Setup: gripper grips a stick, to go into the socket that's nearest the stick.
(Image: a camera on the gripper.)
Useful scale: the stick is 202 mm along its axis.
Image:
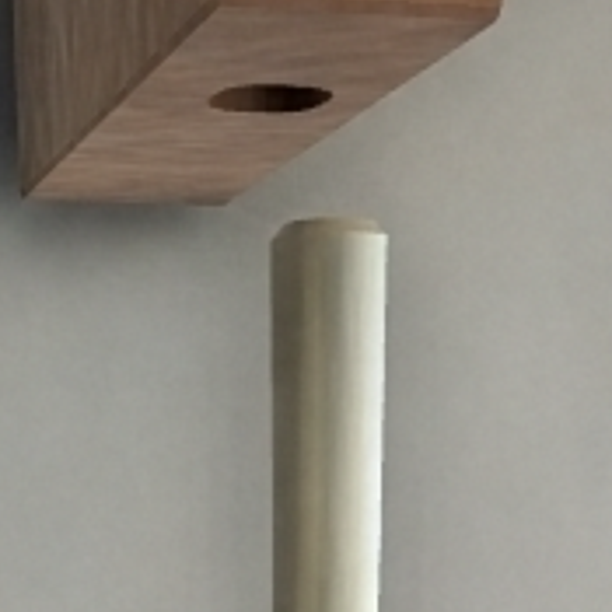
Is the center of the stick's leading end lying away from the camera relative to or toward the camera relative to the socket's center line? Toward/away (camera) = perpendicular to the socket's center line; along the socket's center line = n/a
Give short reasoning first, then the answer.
Leading end at [328, 223], socket at [269, 99]
Gap along the axis ≈ 7.5 mm
Pushed straight in, it lands at [328, 83]
Its miss has a component of 14.5 px toward the camera
Scale that way ≈ 3.87 px/mm
Offset = 14.5 / 3.87 = 3.7 mm
Final answer: toward

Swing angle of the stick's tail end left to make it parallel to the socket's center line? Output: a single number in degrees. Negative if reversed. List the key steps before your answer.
Leading end at [328, 223]
10 mm back along its center line: [327, 402]
If it were straight, that would be at [327, 401]
The difference has a component of 0.2 px right
At about 16.24 px/mm, that's 0.2 / 16.24 = 0.0 mm
Its tail end leans asin(0.0 / 10) = 0° that way
Final answer: 0

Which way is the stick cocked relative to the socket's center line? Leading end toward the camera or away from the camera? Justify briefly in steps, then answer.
Leading end at [328, 223]
10 mm back along its center line: [327, 402]
If it were straight, that would be at [327, 401]
The difference has a component of 1.1 px away from the camera
At about 1.67 px/mm, that's 1.1 / 1.67 = 0.7 mm
Its tail end leans asin(0.7 / 10) = 4° that way, so its leading end points toward the camera
Final answer: toward
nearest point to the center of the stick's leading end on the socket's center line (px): [270, 235]
